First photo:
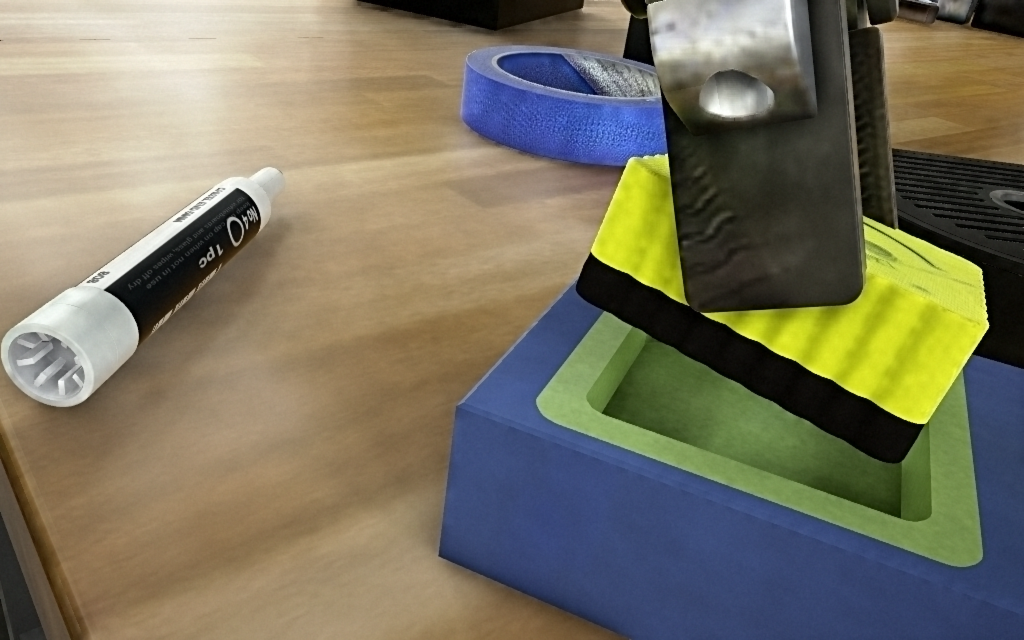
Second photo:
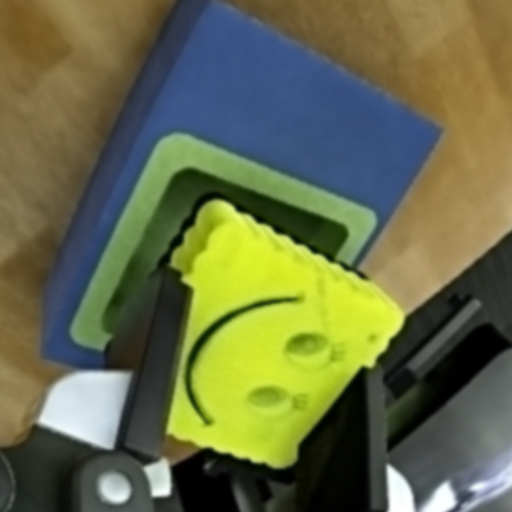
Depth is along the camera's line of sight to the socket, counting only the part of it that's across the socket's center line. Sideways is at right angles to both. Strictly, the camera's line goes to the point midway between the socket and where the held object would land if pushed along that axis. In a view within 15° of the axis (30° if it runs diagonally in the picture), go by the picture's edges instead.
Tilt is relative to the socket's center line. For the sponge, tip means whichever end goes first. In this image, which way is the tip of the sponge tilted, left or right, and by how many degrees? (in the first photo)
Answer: Left, 9 degrees

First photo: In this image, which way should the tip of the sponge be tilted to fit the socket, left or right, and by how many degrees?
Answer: Right, 9 degrees

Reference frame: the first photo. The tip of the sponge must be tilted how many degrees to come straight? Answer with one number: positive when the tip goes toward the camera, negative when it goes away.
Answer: -9°

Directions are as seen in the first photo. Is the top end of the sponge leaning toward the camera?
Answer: No

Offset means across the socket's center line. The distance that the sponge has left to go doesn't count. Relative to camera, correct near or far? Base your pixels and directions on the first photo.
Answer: Far

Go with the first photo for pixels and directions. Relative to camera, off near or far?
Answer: Near

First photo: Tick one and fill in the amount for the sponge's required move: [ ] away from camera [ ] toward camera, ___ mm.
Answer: Away from camera, 3 mm

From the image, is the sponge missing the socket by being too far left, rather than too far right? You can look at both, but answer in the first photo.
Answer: Yes

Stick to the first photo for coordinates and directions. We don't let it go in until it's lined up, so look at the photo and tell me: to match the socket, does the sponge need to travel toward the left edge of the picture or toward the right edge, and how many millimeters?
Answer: Toward the right edge, 4 mm

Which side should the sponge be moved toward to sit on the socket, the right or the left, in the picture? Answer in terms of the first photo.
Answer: right
